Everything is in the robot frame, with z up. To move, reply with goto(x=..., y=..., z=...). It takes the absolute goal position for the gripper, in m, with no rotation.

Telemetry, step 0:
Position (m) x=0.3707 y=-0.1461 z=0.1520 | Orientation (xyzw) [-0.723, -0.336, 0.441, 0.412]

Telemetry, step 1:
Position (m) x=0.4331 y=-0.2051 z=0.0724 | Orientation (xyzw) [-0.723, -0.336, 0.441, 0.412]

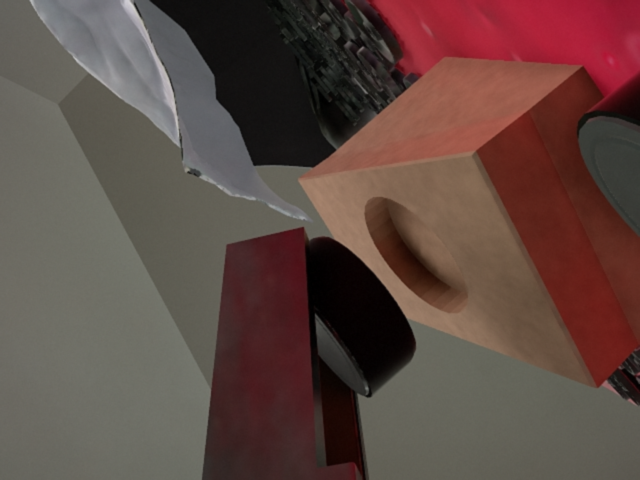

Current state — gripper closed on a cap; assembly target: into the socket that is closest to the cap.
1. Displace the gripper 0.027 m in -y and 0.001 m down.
goto(x=0.4331, y=-0.2321, z=0.0714)
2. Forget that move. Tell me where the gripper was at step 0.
x=0.3707 y=-0.1461 z=0.1520
